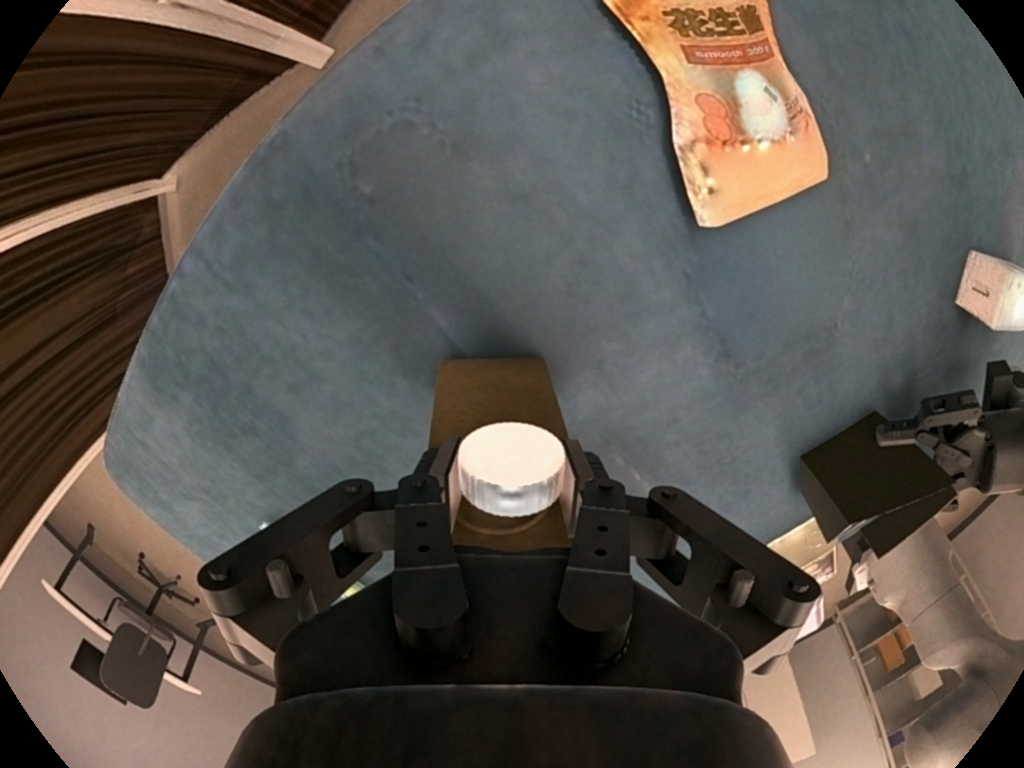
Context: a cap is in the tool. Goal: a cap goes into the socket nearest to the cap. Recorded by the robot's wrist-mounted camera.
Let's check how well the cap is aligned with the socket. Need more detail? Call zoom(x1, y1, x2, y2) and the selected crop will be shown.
zoom(420, 390, 650, 620)
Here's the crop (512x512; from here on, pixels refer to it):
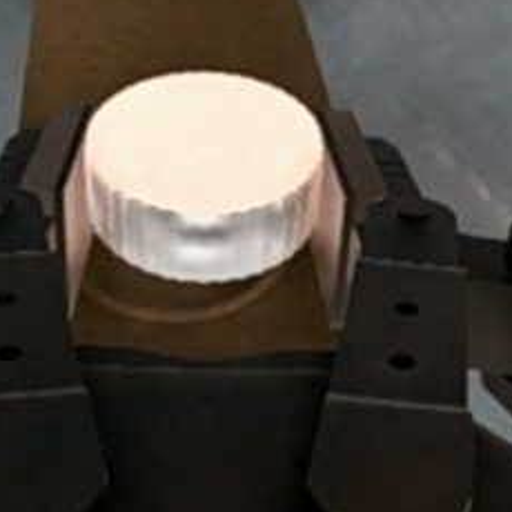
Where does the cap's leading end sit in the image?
(203, 200)
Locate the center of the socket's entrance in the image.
(174, 225)
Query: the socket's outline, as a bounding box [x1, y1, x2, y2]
[65, 152, 282, 311]
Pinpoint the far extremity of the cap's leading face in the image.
(202, 132)
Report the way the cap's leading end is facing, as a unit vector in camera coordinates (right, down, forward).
[-0.02, 0.89, 0.46]
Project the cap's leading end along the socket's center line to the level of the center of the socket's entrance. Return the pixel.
(201, 246)
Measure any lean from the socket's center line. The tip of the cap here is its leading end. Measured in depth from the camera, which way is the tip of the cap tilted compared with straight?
Toward the camera
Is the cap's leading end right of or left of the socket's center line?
Right
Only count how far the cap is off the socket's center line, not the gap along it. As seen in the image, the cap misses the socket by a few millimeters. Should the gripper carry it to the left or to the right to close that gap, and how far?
To the left, 5 mm
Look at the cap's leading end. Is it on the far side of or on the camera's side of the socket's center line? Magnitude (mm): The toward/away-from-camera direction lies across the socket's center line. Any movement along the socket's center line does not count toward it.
Camera's side, 5 mm
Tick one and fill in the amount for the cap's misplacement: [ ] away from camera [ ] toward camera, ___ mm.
Toward camera, 5 mm
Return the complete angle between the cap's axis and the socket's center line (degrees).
5.1 deg
